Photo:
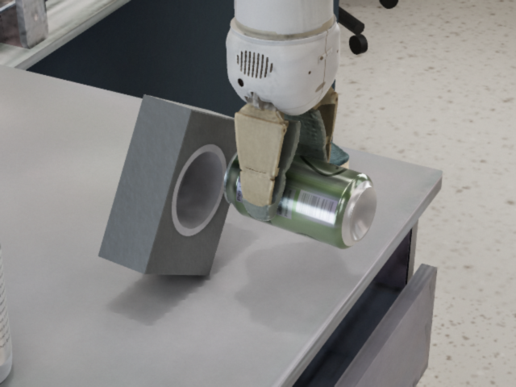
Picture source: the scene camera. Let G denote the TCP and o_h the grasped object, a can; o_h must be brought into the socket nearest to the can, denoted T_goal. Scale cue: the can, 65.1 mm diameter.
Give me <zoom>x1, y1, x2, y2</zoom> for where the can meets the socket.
<zoom>110, 40, 420, 350</zoom>
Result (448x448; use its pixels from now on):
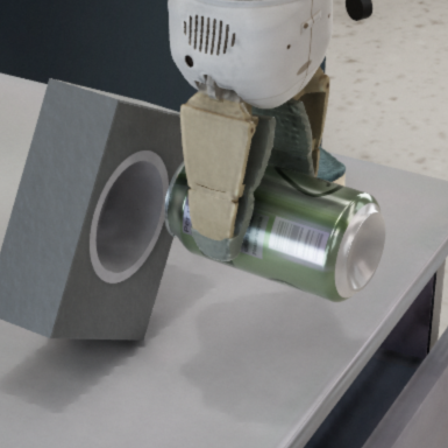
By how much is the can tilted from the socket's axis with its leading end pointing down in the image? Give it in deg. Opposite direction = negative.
0.3
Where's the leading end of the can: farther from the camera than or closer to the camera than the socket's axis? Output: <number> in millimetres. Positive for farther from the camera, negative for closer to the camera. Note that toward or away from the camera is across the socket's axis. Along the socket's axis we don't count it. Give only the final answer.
1.7
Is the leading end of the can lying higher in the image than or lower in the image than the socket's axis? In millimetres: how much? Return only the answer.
higher, 23.8 mm
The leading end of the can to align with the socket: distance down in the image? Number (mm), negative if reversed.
23.8
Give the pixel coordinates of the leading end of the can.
(188, 194)
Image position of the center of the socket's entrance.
(130, 217)
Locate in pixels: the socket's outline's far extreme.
(157, 225)
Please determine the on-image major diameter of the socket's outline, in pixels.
117 px
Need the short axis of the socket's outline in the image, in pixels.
58 px
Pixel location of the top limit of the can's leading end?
(202, 152)
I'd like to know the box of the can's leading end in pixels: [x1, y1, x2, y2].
[163, 152, 212, 237]
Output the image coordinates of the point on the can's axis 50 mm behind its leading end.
(259, 218)
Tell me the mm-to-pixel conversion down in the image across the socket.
1.7
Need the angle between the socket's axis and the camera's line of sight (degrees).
60.0°
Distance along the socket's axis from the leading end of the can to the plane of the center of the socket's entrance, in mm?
32.0 mm
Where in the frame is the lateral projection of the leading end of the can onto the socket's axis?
(174, 232)
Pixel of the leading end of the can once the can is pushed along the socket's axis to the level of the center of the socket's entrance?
(144, 180)
